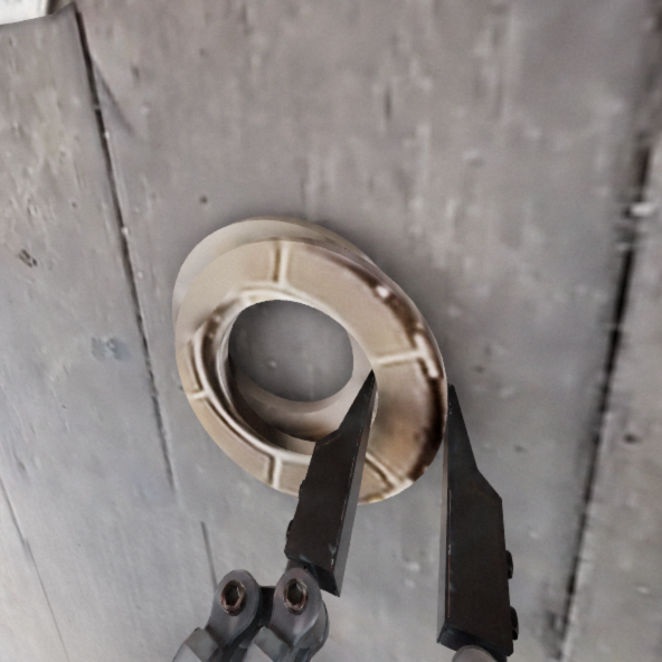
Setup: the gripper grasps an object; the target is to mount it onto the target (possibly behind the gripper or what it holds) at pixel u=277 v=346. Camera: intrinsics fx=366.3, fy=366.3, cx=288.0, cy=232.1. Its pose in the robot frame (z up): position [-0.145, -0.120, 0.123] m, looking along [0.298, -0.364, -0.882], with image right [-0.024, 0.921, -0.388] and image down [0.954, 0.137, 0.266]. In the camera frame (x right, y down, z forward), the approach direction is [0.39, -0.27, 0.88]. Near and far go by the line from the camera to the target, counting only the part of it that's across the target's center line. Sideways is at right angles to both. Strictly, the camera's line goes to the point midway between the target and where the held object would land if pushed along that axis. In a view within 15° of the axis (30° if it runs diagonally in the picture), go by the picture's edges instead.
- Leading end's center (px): (298, 369)
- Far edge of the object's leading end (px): (241, 448)
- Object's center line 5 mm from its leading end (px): (293, 377)
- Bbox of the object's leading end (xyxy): [186, 236, 447, 490]
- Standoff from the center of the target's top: 5 mm
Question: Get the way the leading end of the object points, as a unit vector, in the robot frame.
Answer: [0.06, -0.01, -1.00]
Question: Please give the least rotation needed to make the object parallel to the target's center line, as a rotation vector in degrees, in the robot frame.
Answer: [0, 3, 0]
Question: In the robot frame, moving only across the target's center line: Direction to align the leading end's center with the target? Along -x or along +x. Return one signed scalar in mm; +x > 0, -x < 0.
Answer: -4
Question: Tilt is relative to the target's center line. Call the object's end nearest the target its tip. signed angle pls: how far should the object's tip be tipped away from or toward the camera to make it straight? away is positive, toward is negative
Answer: -3°
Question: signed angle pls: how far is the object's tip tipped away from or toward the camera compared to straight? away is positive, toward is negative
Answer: +3°
